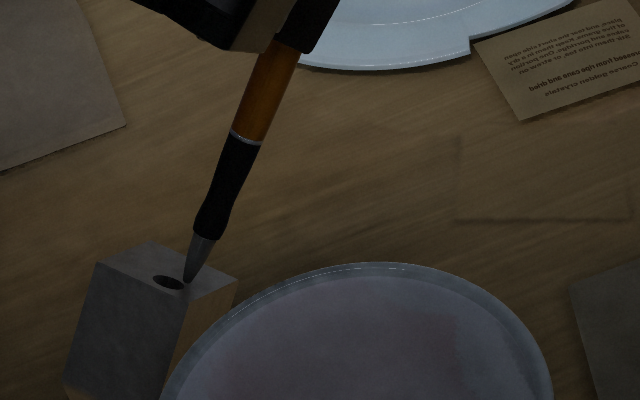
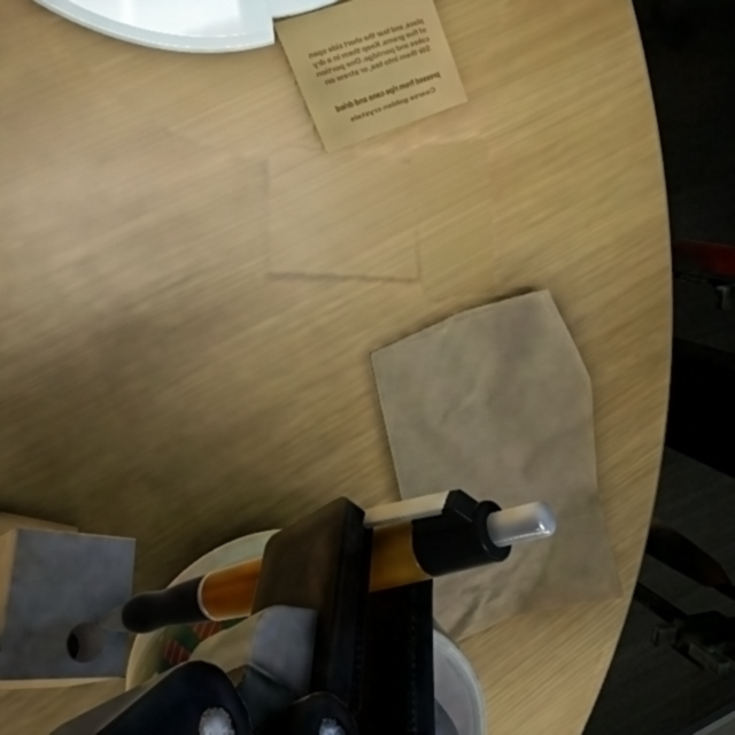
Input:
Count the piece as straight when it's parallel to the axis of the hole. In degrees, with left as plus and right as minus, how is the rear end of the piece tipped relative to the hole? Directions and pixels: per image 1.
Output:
-5°

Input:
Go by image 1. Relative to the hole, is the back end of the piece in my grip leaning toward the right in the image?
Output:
Yes

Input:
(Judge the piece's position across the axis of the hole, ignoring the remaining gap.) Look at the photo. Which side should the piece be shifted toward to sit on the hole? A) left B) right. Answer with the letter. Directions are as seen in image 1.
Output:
A

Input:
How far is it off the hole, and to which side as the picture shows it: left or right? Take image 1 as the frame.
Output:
5.3 mm to the right

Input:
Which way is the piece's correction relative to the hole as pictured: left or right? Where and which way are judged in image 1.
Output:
Left

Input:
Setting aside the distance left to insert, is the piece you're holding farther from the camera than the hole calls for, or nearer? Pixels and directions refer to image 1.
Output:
Farther

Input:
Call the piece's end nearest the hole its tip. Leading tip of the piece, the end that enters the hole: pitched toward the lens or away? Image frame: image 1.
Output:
Away

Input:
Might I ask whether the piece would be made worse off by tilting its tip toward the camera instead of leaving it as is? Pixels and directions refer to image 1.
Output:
No
